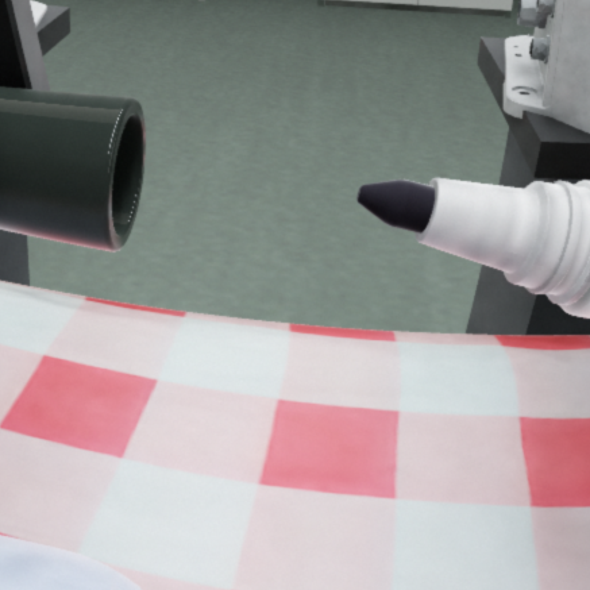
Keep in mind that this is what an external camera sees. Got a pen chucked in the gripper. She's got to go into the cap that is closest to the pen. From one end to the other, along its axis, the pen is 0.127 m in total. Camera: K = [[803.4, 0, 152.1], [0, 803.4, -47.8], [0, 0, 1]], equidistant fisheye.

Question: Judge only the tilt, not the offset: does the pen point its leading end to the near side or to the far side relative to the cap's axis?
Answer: Near side
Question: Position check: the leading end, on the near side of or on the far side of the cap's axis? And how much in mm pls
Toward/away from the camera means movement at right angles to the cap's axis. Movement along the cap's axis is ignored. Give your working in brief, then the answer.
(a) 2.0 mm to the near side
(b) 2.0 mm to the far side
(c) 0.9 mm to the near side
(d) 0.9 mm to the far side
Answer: Leading end at [358, 193], cap at [128, 175]
Gap along the axis ≈ 23.9 mm
Pushed straight in, it lands at [132, 170]
Its miss has a component of 3.9 px to the far side
Scale that way ≈ 2.0 px/mm
Offset = 3.9 / 2.0 = 2.0 mm
Answer: b
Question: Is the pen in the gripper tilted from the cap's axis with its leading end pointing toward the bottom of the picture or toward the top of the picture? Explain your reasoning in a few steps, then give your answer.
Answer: Leading end at [358, 193]
20 mm back along its center line: [531, 233]
If it were straight, that would be at [543, 203]
The difference has a component of 31.3 px toward the bottom of the picture
At about 9.36 px/mm, that's 31.3 / 9.36 = 3.3 mm
Its rear end leans asin(3.3 / 20) = 9° that way, so its leading end points toward the top of the picture
Answer: Up
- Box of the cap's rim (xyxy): [112, 115, 142, 234]
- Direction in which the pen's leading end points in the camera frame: [-0.96, -0.26, 0.14]
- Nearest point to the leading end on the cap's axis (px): [359, 198]
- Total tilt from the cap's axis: 12°
